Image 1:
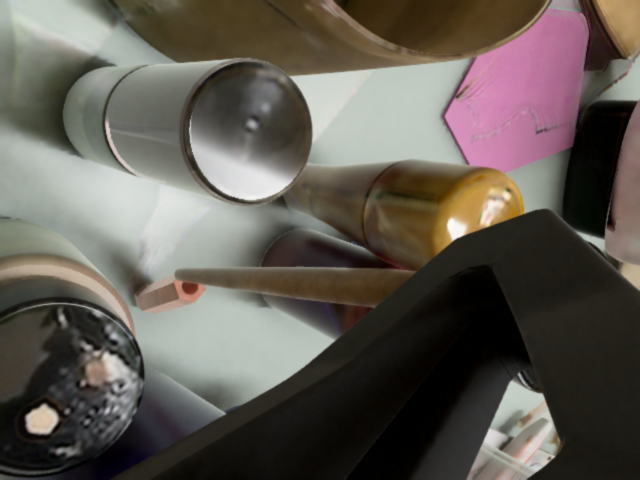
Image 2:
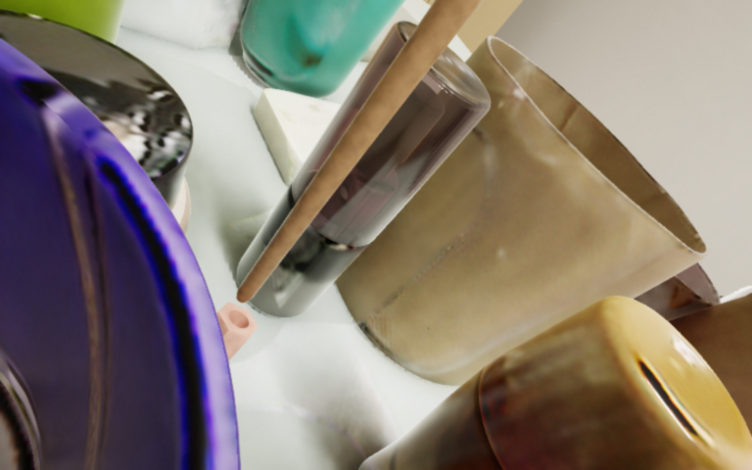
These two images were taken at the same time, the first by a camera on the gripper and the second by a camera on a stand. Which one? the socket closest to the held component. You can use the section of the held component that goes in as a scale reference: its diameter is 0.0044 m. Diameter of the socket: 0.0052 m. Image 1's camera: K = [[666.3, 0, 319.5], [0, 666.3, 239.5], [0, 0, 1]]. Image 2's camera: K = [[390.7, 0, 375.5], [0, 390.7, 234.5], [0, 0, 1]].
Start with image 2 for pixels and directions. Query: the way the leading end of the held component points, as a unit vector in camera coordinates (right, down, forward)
[-0.60, 0.70, 0.38]
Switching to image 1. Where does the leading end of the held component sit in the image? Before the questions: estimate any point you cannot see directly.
[178, 274]
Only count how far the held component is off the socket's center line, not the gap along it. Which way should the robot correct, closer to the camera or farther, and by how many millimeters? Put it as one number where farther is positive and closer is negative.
+2.6 mm
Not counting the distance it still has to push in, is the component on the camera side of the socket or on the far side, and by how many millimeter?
On the camera side, 2.6 mm.
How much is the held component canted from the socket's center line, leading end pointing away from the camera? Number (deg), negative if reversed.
4
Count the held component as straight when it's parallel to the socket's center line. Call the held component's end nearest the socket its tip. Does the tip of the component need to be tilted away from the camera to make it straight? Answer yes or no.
no
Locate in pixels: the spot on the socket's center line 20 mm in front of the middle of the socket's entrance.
[213, 277]
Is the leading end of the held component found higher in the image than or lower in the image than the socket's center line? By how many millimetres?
higher, 4.5 mm
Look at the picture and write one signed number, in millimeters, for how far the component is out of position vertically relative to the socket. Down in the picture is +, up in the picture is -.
-4.5 mm
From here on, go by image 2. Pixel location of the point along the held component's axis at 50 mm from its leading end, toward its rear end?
[365, 128]
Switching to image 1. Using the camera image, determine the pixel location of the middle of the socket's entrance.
[190, 286]
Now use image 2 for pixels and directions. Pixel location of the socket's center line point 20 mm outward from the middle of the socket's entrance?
[292, 258]
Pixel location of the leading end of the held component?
[241, 298]
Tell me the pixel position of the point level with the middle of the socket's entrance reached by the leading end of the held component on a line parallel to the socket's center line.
[237, 303]
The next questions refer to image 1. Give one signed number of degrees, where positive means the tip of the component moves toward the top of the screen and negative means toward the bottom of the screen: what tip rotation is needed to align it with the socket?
-8
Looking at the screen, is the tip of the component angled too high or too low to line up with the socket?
Too high
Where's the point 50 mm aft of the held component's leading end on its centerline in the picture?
[243, 278]
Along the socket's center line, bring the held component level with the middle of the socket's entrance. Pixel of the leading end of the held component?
[177, 275]
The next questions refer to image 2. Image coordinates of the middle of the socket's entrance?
[238, 319]
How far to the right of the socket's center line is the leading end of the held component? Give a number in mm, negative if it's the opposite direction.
-2.7
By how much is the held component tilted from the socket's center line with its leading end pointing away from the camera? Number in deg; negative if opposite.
8
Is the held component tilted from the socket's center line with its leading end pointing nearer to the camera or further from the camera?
further
